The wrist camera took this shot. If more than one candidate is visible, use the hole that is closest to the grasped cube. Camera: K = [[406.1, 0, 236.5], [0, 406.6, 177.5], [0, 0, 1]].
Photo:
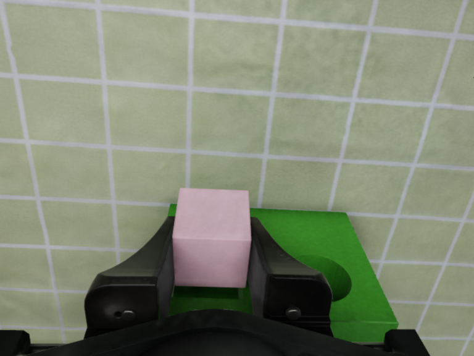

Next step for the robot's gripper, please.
Swing the grasped cube's back end 9 degrees further from the camera, pivoting on its leading end. Move the grasped cube 1.7 mm to the left and 4.0 mm nearer to the camera. Then push it straight in.

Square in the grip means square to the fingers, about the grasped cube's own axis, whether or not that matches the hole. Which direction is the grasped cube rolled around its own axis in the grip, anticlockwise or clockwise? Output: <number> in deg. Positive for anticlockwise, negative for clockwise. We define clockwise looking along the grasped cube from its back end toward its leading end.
-1
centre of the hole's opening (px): [207, 272]
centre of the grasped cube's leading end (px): [211, 260]
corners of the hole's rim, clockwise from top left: [176, 248], [240, 251], [243, 299], [168, 296]
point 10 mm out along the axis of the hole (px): [208, 257]
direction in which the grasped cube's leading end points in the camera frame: [-0.06, 0.79, 0.61]
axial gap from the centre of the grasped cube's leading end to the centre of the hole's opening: 4.9 mm
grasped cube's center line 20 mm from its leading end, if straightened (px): [213, 229]
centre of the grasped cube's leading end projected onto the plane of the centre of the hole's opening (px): [211, 267]
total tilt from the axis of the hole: 9 degrees
